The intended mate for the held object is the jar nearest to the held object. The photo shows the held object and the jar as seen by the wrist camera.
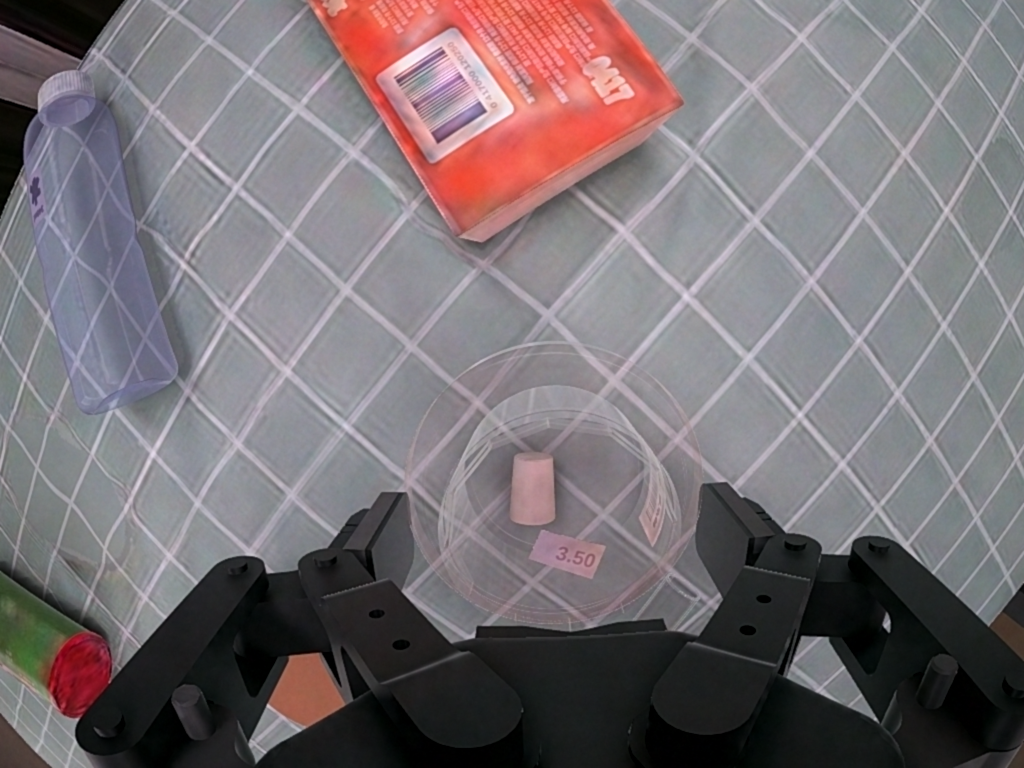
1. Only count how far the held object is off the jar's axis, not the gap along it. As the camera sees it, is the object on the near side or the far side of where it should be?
the near side
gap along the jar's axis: 10.4 mm
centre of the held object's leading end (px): (554, 486)
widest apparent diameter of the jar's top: 232 px
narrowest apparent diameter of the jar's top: 205 px
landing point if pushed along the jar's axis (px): (552, 474)

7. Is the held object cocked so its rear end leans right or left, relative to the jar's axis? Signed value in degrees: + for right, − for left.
+0.4
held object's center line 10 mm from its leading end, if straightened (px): (555, 499)
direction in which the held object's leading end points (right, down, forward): [0.04, -0.16, 0.99]

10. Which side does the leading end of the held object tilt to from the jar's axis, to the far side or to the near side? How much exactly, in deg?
near side, 0.1 degrees
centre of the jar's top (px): (560, 538)
